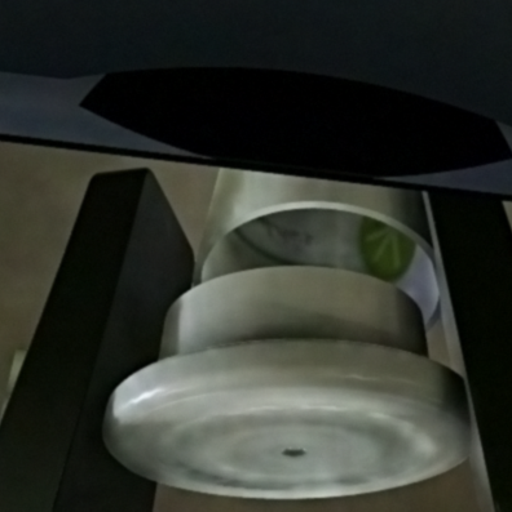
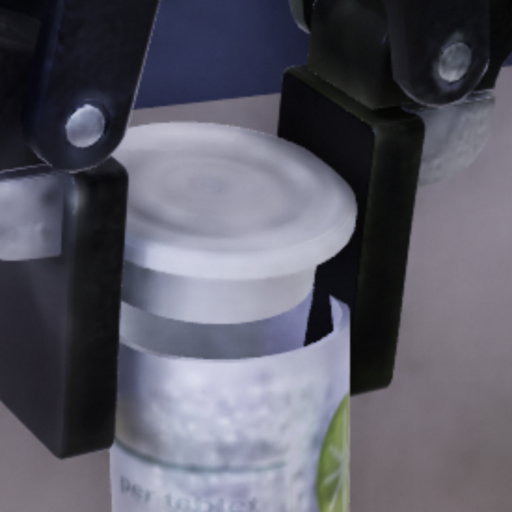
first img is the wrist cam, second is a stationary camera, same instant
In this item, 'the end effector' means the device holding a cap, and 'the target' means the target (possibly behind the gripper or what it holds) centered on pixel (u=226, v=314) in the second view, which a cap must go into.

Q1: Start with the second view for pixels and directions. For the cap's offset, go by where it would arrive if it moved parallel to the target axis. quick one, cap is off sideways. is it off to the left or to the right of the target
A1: to the left

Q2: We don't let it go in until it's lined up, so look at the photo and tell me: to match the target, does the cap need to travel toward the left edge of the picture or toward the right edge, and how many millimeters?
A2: Toward the right edge, 2.9 mm

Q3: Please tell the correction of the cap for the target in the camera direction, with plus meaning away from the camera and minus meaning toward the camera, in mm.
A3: -0.9 mm

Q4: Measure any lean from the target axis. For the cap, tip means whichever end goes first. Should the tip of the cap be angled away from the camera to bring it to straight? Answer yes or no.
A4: no

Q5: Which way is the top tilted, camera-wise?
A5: Toward the camera.

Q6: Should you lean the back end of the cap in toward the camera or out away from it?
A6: away

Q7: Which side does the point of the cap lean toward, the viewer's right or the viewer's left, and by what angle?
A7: The viewer's left, 7°
